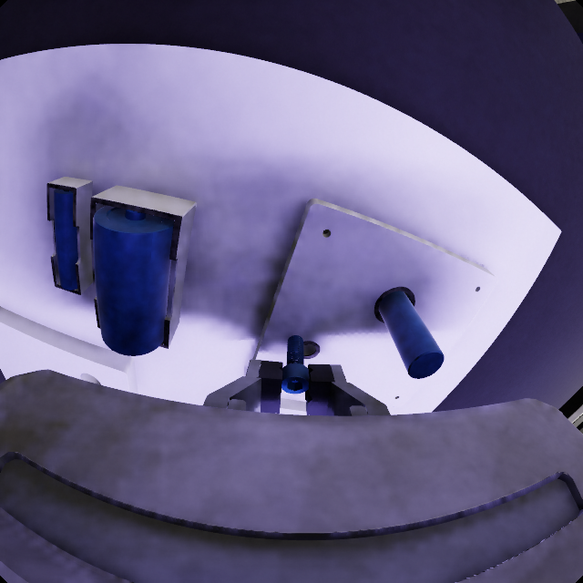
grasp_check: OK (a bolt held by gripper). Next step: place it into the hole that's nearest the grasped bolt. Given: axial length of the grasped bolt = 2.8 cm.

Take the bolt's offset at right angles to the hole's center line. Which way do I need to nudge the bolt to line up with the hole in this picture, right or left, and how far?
Right, 5.5 mm

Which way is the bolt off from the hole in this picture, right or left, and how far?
Left, 5.5 mm

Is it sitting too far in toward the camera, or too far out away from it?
Too far in toward the camera

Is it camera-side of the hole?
Yes.

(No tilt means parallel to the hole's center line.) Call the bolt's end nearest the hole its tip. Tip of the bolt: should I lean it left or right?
Left.
